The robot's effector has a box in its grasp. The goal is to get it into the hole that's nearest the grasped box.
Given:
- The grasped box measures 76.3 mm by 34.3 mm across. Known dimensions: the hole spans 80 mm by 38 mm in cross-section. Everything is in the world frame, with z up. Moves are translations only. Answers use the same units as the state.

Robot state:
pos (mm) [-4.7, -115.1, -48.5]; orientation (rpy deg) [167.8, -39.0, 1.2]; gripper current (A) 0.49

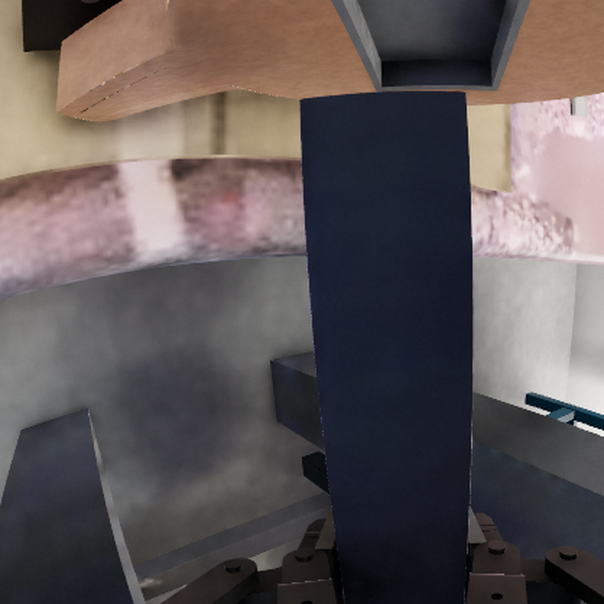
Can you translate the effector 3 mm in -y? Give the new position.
[-4.7, -118.1, -48.5]
